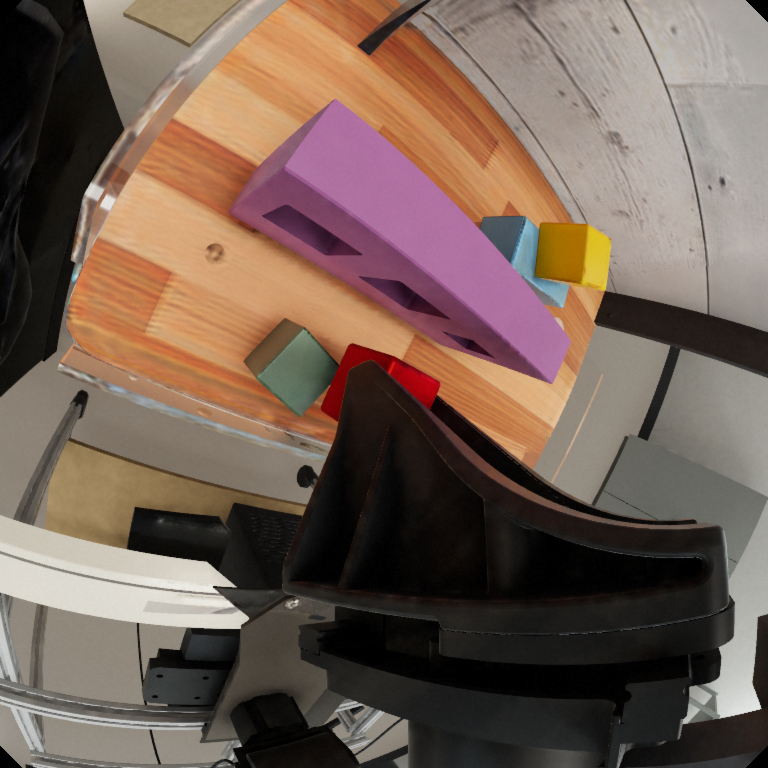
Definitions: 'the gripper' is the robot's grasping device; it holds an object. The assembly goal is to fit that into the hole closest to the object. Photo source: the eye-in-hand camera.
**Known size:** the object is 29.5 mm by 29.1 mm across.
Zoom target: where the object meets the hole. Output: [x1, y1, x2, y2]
[320, 180, 540, 400]
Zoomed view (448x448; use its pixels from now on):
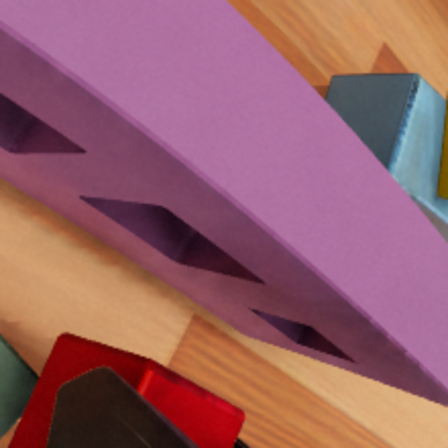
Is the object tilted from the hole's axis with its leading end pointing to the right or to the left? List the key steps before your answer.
Leading end at (154, 370)
10 mm back along its center line: (133, 417)
If it were straight, that would be at (130, 416)
The difference has a component of 2.6 px to the right
At about 5.16 px/mm, that's 2.6 / 5.16 = 0.5 mm
Its rear end leans asin(0.5 / 10) = 3° that way, so its leading end points to the left
Answer: left
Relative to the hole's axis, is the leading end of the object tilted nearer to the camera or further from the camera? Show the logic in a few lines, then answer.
If it were straight, the object would be seen about 88° from end-on
It's seen about 85° from end-on
Its rear end leans 88 - 85 = 3° nearer to the camera, so its leading end points further from the camera
Answer: further
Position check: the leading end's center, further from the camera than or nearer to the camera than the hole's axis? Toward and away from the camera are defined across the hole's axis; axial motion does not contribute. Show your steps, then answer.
Leading end at (154, 370), hole at (170, 238)
Gap along the axis ≈ 25.9 mm
Pushed straight in, it lands at (213, 253)
Its miss has a component of 6.3 px nearer to the camera
Scale that way ≈ 1.04 px/mm
Offset = 6.3 / 1.04 = 6.1 mm
Answer: nearer
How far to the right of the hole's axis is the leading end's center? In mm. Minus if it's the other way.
+9.1
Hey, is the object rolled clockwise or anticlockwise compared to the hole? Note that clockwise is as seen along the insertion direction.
clockwise
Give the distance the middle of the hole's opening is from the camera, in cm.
15.3 cm
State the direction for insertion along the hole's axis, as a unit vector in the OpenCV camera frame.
[0.45, -0.89, -0.03]
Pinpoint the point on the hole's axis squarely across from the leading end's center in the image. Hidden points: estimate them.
(112, 350)
